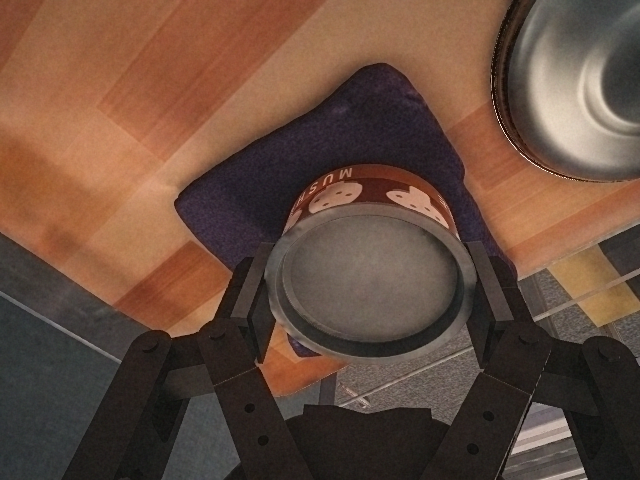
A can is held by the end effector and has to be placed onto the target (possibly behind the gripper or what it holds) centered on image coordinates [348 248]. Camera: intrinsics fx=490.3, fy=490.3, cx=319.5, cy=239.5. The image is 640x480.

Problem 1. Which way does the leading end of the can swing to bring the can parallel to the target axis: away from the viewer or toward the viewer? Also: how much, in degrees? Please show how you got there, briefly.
Leading end at x=369, y=238
30 mm back along its center line: x=367, y=292
If it were straight, that would be at x=368, y=296
The difference has a component of 4.3 px toward the viewer
At about 2.22 px/mm, that's 4.3 / 2.22 = 1.9 mm
Its tail end leans asin(1.9 / 30) = 4° that way, so its leading end points away from the viewer
Answer: toward, 4°
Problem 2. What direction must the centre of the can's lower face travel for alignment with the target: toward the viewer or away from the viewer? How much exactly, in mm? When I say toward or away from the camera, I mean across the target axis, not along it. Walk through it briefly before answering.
Leading end at x=369, y=238, target at x=348, y=248
Gap along the axis ≈ 5.4 mm
Pushed straight on, it lands at x=369, y=229
Its miss has a component of 19.2 px toward the viewer
Scale that way ≈ 2.03 px/mm
Offset = 19.2 / 2.03 = 9.5 mm
Answer: away, 9.5 mm
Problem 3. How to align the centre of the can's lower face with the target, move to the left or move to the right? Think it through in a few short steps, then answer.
Leading end at x=369, y=238, target at x=348, y=248
Gap along the axis ≈ 5.4 mm
Pushed straight on, it lands at x=369, y=229
Its miss has a component of 19.9 px to the right
Scale that way ≈ 2.62 px/mm
Offset = 19.9 / 2.62 = 7.6 mm
Answer: left
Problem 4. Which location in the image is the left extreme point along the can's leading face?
x=287, y=234
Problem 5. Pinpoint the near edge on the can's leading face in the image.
x=373, y=163
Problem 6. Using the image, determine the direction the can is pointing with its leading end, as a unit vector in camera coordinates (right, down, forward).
[0.10, -0.57, 0.81]
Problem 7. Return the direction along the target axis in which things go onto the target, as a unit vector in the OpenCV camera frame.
[0.09, -0.63, 0.77]
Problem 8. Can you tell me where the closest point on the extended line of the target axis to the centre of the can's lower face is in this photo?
x=348, y=257
